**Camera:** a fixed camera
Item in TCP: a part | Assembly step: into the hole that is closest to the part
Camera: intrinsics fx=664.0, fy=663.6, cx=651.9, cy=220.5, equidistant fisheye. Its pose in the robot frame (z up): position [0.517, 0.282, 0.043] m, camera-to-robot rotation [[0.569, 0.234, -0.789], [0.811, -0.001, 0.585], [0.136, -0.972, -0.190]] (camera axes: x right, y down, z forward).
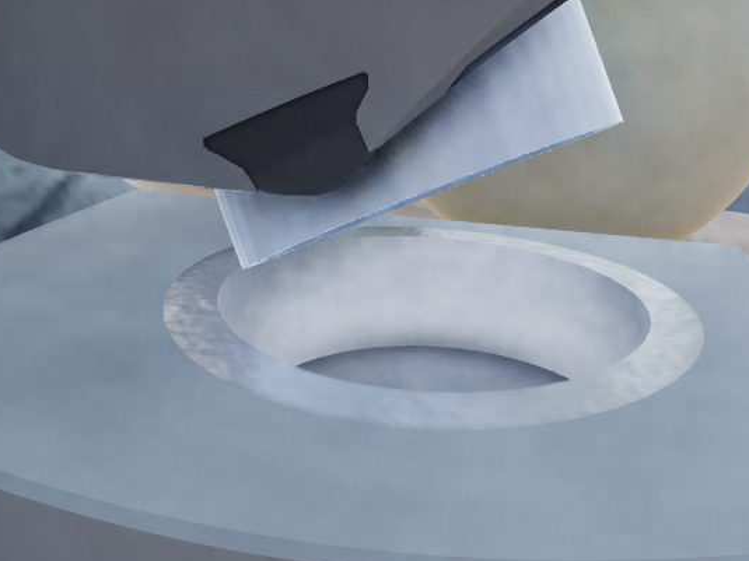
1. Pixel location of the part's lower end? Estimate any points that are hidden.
(432, 193)
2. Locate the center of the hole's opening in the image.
(435, 291)
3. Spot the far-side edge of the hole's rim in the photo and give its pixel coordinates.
(436, 237)
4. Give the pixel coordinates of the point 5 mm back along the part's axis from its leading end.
(413, 140)
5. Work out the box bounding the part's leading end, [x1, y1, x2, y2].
[242, 121, 622, 269]
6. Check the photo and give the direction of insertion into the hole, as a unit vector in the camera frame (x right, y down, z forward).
[-0.14, 0.97, 0.19]
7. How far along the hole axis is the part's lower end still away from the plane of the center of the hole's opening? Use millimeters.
9.3 mm
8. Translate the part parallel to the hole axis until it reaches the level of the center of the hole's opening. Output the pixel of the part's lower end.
(426, 291)
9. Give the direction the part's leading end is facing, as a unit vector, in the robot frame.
[0.30, 0.35, -0.89]
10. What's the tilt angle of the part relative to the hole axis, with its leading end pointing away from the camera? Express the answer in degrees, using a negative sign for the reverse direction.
-11.3
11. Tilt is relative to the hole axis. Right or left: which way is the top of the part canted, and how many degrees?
Left, 25.1 degrees
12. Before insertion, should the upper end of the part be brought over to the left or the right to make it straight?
right
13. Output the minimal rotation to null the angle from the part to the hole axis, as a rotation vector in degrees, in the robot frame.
[-21, 18, 0]
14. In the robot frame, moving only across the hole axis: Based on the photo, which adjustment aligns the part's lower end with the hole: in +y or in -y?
+y
